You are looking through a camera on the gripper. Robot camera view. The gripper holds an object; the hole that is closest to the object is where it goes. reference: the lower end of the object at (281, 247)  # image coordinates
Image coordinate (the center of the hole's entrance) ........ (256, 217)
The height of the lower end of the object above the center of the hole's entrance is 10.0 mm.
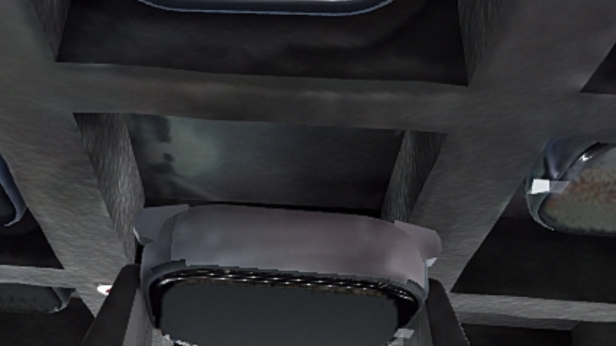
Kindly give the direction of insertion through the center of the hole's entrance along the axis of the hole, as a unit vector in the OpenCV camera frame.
[0.07, -0.89, 0.44]
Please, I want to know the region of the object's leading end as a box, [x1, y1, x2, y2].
[166, 191, 415, 291]
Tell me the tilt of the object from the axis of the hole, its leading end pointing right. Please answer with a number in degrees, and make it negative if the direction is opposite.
-1.3
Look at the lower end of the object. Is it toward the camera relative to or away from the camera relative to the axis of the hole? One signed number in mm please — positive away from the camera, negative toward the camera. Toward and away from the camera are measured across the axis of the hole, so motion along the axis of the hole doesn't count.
-7
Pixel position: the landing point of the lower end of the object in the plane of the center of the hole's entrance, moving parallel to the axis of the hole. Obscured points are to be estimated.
(284, 199)
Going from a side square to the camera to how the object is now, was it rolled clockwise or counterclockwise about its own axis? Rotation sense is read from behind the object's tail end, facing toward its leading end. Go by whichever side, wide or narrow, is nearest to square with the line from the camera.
clockwise
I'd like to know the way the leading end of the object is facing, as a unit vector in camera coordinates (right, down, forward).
[0.05, -0.90, 0.44]
